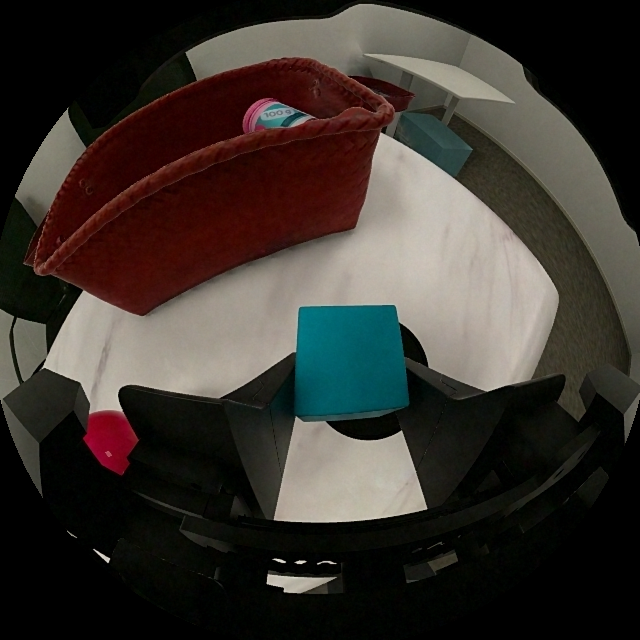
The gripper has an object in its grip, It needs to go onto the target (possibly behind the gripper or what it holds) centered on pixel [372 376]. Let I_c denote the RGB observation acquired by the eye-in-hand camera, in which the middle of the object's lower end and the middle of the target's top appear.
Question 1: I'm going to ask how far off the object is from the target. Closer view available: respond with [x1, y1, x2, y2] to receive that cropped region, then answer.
[170, 240, 460, 530]
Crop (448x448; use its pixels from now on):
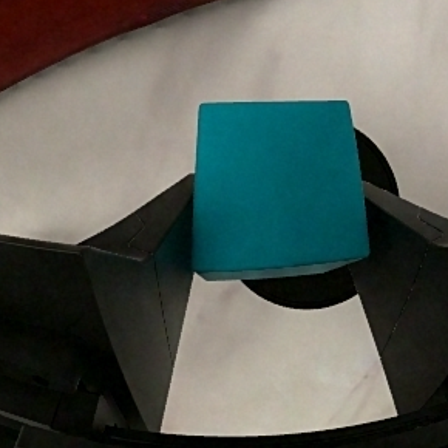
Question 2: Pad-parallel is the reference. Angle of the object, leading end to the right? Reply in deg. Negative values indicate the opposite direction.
-1
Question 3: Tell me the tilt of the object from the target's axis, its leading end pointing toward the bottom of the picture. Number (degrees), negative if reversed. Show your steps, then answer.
Leading end at [265, 216]
30 mm back along its center line: [279, 189]
If it were straight, that would be at [278, 220]
The difference has a component of 31.4 px toward the top of the picture
At about 3.88 px/mm, that's 31.4 / 3.88 = 8.1 mm
Its tail end leans asin(8.1 / 30) = 16° that way, so its leading end points toward the bottom of the picture
Final answer: +16
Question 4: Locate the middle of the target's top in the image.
[313, 211]
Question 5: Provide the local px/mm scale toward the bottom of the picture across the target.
2.3
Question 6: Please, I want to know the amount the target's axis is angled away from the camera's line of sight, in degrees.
14
